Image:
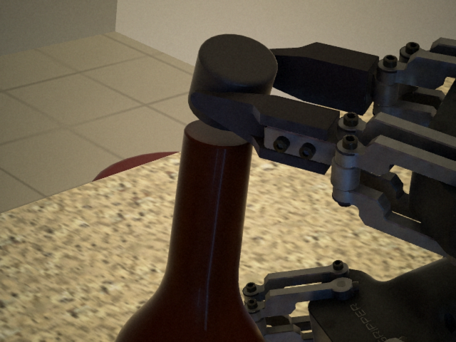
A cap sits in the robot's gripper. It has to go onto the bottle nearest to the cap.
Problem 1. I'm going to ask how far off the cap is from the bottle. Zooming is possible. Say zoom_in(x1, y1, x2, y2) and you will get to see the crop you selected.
zoom_in(140, 10, 300, 170)
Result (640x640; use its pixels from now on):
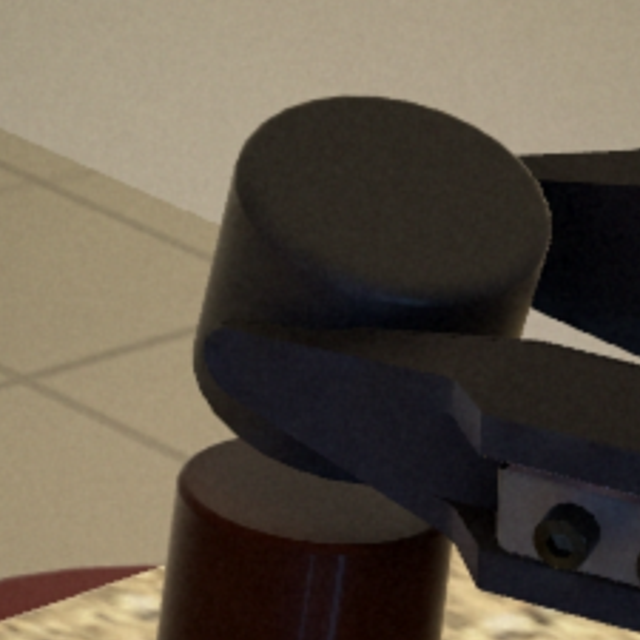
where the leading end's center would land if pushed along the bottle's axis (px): (334, 473)
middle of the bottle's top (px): (317, 487)

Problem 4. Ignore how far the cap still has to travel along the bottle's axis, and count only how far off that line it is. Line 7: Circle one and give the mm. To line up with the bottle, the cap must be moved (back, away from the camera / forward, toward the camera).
Forward, toward the camera, 3.8 mm

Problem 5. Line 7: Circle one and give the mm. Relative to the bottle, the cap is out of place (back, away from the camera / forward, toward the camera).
Back, away from the camera, 3.8 mm

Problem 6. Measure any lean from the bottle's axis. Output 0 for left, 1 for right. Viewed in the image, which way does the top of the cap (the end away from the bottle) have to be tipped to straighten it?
0

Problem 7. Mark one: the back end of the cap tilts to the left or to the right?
right
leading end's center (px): (346, 378)

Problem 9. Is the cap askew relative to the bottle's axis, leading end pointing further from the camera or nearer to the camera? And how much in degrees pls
further, 18°

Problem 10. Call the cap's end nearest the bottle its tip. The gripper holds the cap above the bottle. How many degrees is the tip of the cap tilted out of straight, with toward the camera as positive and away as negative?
-18°
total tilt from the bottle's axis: 19°
